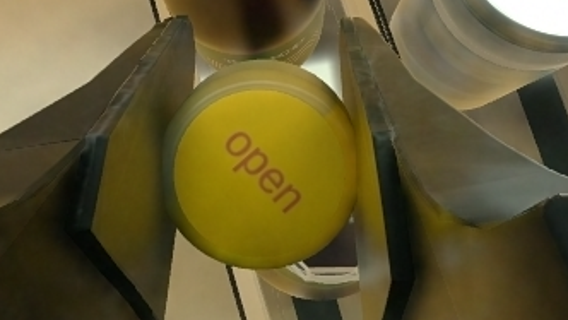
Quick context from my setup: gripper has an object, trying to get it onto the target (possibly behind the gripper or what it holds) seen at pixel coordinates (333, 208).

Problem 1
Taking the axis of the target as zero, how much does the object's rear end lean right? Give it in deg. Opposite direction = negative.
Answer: 0.6

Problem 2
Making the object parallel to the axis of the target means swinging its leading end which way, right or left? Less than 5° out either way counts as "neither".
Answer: neither

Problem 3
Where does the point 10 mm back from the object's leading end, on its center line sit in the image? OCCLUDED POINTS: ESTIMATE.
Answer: (260, 168)

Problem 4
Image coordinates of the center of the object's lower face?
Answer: (263, 151)

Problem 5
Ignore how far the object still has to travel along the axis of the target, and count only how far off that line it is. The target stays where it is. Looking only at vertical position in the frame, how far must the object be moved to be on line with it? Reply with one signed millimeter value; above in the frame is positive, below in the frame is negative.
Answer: -9.8 mm

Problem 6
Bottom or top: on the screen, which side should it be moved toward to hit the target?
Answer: bottom

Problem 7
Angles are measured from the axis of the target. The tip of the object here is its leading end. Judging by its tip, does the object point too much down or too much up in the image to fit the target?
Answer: up

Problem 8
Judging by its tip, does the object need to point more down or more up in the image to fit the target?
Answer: down

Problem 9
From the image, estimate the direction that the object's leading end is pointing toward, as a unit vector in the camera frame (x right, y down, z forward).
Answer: [-0.02, -0.08, 1.00]

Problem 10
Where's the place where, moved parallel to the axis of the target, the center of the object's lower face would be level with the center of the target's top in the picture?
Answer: (265, 154)
